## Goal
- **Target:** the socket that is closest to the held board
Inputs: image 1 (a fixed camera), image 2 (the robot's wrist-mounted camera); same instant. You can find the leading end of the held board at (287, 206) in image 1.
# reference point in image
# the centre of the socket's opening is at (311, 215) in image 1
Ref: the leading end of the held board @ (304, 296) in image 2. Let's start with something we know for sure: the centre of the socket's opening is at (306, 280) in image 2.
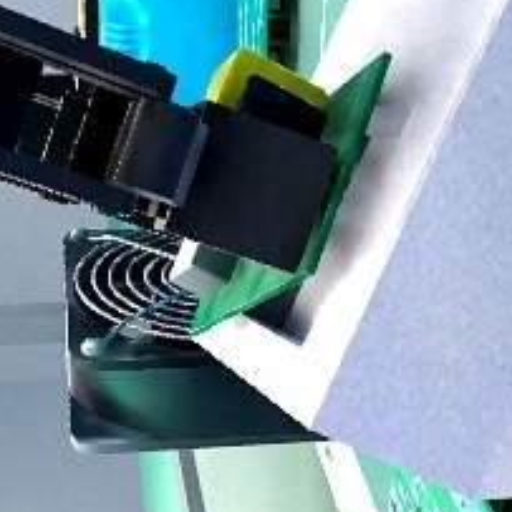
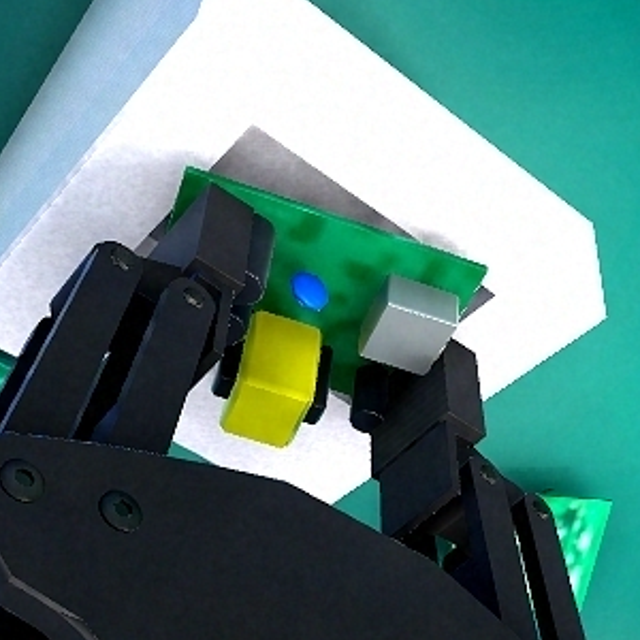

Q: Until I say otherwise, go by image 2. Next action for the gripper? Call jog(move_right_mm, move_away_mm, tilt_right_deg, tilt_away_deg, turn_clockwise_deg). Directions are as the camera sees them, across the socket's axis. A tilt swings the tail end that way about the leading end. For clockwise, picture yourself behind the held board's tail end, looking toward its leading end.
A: jog(0.0, 0.4, 1, 0, 20)
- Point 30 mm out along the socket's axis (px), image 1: (136, 130)
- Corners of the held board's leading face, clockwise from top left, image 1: (265, 153), (393, 54), (314, 275), (194, 337)
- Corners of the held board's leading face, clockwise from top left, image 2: (186, 163), (488, 265), (401, 406), (136, 324)
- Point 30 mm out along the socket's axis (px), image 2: (288, 420)
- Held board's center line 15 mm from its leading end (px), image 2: (293, 364)
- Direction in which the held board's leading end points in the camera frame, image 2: [0.09, -0.71, 0.70]
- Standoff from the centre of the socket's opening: 4 mm
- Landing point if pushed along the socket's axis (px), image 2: (306, 278)
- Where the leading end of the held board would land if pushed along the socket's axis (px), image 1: (310, 218)
